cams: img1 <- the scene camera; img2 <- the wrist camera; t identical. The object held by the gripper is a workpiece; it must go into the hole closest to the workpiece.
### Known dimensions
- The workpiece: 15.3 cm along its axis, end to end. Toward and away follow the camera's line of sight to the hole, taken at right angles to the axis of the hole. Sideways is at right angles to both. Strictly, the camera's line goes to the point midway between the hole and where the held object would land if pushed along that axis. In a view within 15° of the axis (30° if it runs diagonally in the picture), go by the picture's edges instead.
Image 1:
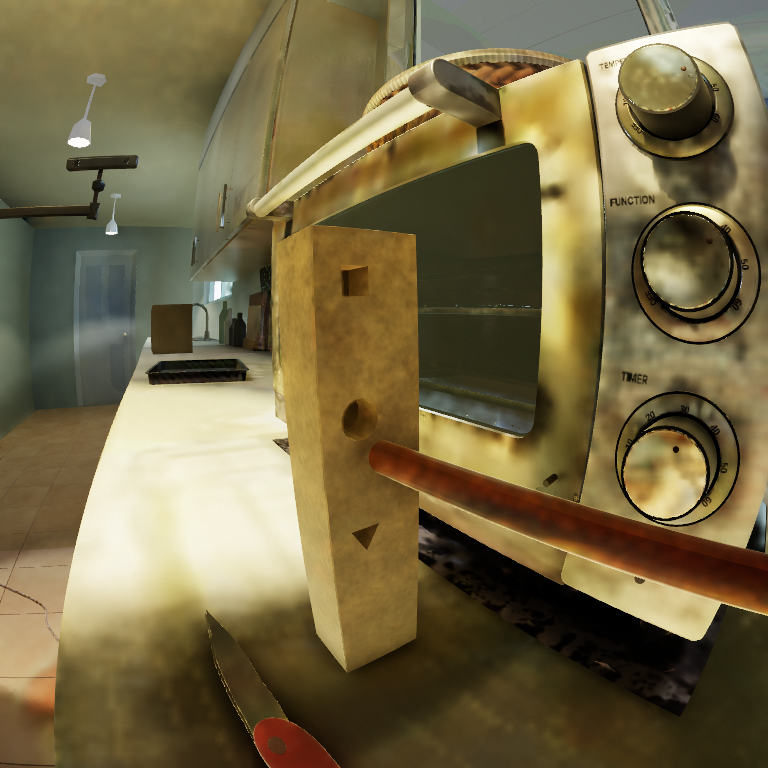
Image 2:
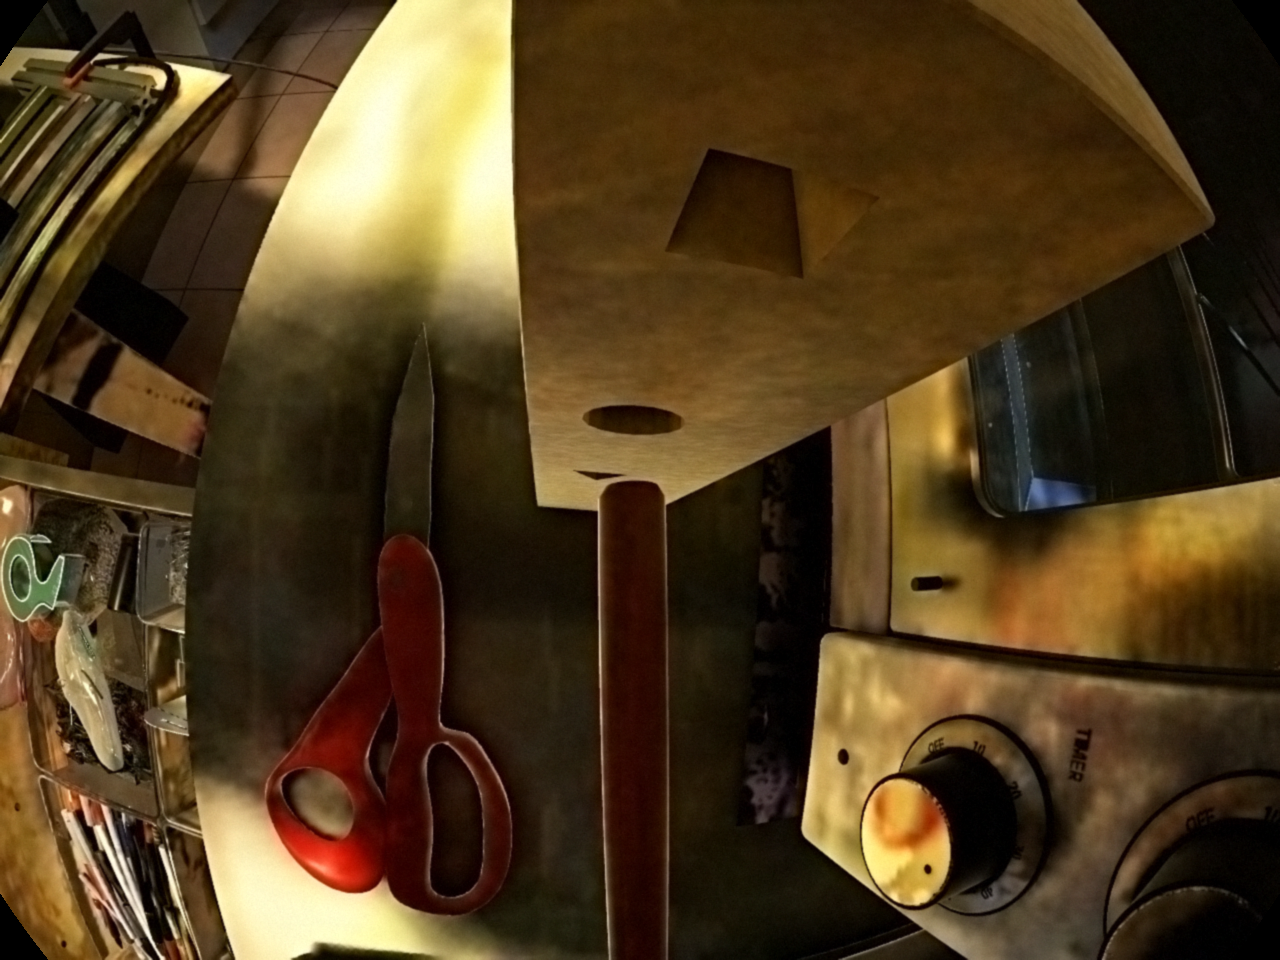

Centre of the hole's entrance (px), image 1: (360, 419)
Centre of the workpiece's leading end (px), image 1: (378, 454)
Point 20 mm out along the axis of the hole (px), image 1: (402, 437)
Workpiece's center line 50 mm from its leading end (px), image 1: (535, 512)
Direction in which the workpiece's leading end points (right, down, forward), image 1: [-0.61, -0.10, 0.78]
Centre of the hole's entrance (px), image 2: (633, 421)
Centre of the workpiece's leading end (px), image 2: (632, 485)
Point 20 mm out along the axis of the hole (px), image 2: (623, 594)
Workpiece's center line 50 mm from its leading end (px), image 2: (636, 844)
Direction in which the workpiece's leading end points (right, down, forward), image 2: [-0.01, -0.98, 0.19]
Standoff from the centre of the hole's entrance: 6.1 mm
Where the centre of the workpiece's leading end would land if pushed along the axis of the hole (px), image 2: (634, 440)
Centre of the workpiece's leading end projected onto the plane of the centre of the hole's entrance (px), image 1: (366, 448)
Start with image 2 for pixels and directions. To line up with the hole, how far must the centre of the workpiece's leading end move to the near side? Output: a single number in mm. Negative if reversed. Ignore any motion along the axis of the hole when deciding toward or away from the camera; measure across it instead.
9.2
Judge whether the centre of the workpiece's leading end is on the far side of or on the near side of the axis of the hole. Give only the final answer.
Far side
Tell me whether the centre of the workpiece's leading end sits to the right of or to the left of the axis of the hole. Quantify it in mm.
Right, 0.3 mm
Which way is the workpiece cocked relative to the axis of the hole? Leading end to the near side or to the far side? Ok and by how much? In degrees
Far side, 1°
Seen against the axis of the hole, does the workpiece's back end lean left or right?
Right
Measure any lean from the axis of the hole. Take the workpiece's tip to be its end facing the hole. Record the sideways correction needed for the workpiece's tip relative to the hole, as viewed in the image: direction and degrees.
Right, 4°
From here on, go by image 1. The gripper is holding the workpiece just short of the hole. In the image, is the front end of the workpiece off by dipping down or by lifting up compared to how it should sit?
down
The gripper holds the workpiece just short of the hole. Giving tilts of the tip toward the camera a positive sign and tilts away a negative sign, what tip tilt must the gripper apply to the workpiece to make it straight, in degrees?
-2°
